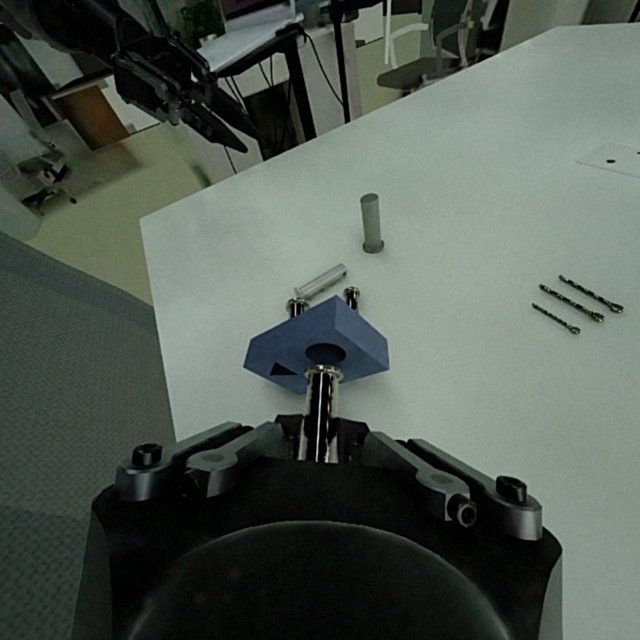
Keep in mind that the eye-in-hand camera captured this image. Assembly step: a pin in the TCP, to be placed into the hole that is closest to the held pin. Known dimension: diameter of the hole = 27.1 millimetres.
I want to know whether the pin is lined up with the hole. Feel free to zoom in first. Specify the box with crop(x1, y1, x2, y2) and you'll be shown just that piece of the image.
crop(230, 290, 440, 500)
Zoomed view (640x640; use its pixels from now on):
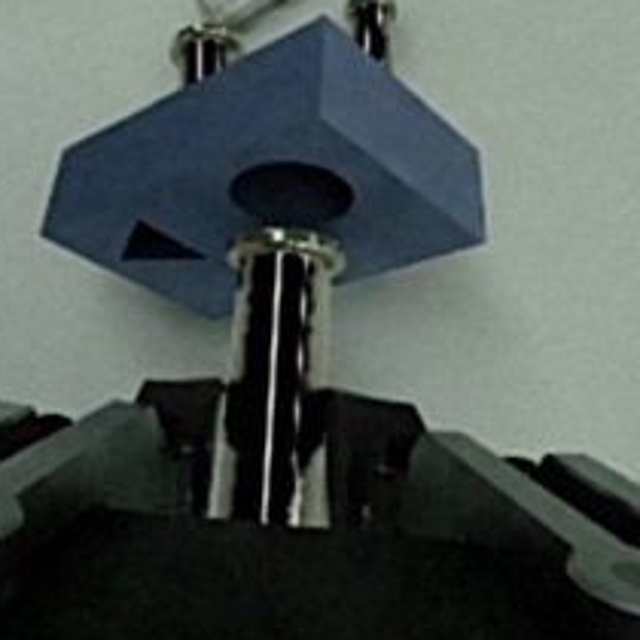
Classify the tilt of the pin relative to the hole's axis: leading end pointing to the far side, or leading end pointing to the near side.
Near side
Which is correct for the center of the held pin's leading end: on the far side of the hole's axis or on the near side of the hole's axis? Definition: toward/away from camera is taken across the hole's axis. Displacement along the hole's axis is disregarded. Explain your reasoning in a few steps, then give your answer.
Leading end at (286, 247), hole at (291, 196)
Gap along the axis ≈ 9.2 mm
Pushed straight in, it lands at (289, 209)
Its miss has a component of 13.9 px to the far side
Scale that way ≈ 2.28 px/mm
Offset = 13.9 / 2.28 = 6.1 mm
So: Far side
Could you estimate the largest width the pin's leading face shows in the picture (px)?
118 px
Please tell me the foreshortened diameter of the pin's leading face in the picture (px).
40 px
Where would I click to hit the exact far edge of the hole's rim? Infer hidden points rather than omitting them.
(289, 225)
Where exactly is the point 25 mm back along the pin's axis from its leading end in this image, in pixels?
(277, 365)
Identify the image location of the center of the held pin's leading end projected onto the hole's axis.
(288, 233)
